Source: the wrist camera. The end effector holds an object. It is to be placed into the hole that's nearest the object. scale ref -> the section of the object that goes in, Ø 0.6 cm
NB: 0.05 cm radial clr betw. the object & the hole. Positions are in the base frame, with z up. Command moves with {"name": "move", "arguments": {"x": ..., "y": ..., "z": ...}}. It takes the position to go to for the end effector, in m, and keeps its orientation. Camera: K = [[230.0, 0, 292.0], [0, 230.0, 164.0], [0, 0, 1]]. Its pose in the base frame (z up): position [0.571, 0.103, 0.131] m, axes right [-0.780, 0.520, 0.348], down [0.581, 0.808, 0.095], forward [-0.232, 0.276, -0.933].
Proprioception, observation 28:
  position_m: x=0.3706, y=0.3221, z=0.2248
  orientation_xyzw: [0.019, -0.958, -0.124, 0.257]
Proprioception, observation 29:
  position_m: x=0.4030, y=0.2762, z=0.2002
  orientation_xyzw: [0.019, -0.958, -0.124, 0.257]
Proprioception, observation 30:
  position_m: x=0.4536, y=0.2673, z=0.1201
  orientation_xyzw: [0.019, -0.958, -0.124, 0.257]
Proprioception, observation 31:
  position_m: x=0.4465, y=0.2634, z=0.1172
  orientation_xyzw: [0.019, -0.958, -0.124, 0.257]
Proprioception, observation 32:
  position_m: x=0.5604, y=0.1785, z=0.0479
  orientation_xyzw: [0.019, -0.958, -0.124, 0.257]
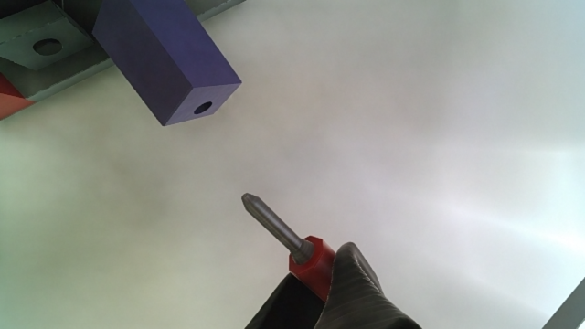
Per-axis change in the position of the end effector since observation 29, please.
x=0.1574, y=-0.0977, z=-0.1523

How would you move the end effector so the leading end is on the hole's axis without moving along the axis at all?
{"name": "move", "arguments": {"x": 0.5540, "y": 0.1793, "z": 0.0440}}
